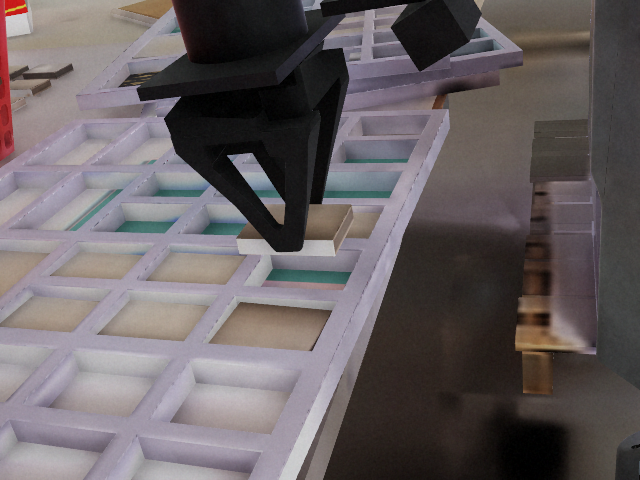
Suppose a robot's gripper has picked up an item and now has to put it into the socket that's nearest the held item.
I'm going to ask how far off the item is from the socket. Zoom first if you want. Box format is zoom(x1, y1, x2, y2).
zoom(190, 160, 390, 360)
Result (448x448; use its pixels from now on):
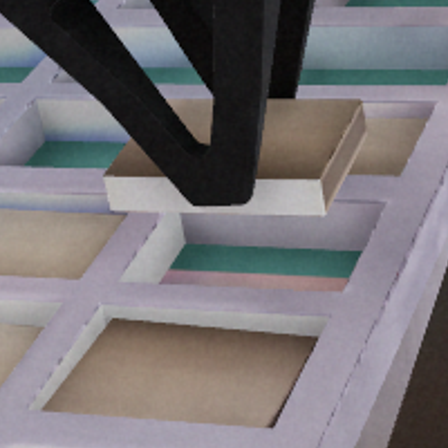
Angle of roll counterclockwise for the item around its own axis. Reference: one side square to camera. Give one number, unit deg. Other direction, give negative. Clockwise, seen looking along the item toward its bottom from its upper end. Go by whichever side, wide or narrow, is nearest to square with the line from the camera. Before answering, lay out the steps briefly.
Across its bottom, its midline runs from [139, 171] to [347, 174]
Square to the camera, that would run from [132, 194] to [350, 152]
So it's rolled about 24° clockwise
So: -24
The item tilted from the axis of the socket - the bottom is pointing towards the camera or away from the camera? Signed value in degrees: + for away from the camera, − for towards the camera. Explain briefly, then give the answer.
If it were straight, the item would be seen about 62° from end-on
It's seen about 61° from end-on
Its upper end leans 62 - 61 = 1° towards the camera, so its bottom points away from the camera
So: 1
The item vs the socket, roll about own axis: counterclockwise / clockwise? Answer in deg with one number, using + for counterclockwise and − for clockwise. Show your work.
Across its bottom, its midline runs from [139, 171] to [347, 174]
Matched to the socket, that would run from [139, 170] to [347, 175]
So it's rolled about 1° counterclockwise
So: 1
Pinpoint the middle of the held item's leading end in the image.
[241, 173]
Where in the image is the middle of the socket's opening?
[253, 241]
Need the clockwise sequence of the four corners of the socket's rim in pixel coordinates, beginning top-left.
[175, 196], [387, 203], [342, 292], [115, 280]
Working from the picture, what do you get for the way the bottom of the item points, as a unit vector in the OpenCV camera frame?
[0.15, 0.86, 0.48]
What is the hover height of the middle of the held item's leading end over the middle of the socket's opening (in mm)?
20.1 mm
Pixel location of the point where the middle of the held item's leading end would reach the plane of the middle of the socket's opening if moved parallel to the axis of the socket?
[254, 245]
